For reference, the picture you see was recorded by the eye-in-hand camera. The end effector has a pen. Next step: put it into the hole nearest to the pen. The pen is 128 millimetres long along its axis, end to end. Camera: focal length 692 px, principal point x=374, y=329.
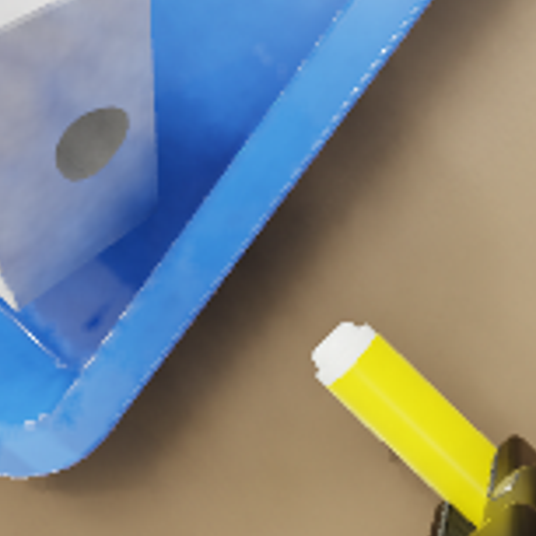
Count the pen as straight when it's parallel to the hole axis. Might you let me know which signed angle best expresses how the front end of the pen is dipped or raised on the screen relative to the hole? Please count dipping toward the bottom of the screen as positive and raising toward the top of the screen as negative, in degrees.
-3°
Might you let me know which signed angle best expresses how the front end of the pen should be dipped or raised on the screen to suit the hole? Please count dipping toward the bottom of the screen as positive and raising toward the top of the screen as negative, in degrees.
+3°
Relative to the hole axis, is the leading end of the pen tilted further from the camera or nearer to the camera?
Nearer
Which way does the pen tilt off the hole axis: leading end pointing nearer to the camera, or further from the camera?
Nearer
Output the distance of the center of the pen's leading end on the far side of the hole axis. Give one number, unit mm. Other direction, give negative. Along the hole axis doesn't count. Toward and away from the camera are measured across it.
0
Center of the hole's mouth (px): x=92, y=143
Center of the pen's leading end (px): x=327, y=338
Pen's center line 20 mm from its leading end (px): x=396, y=404
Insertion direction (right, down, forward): [-0.75, -0.65, 0.11]
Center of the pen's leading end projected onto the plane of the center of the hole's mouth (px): x=97, y=137
